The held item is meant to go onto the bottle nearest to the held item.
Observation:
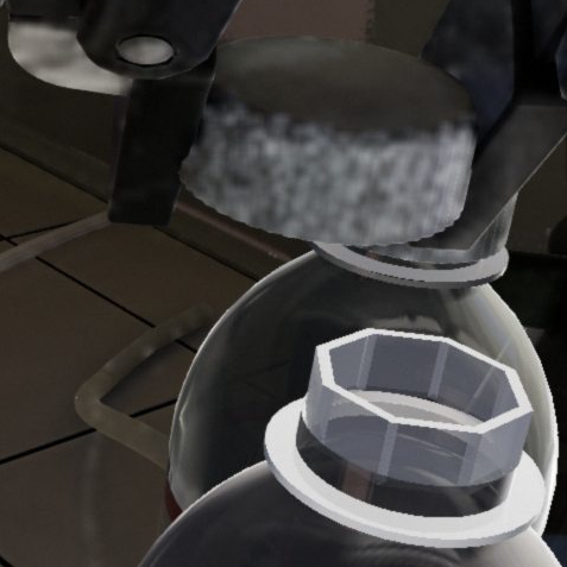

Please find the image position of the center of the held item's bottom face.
(317, 182)
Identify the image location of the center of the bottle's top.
(421, 376)
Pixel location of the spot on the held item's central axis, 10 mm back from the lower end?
(334, 92)
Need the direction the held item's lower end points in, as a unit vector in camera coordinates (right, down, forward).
[-0.08, 0.87, 0.49]
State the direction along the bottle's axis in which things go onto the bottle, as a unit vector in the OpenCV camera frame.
[-0.09, 0.89, 0.44]
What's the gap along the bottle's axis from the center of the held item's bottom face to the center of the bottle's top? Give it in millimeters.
22.1 mm
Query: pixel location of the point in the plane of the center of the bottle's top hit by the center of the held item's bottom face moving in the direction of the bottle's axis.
(283, 368)
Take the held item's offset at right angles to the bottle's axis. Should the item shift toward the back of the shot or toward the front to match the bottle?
Toward the back
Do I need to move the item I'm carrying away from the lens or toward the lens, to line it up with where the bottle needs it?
I need to move it away from the lens.
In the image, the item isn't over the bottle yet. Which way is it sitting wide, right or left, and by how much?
Left, 15.0 mm
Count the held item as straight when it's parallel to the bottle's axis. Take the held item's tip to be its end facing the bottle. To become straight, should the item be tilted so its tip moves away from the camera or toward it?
It should be tilted so its tip moves toward the camera.
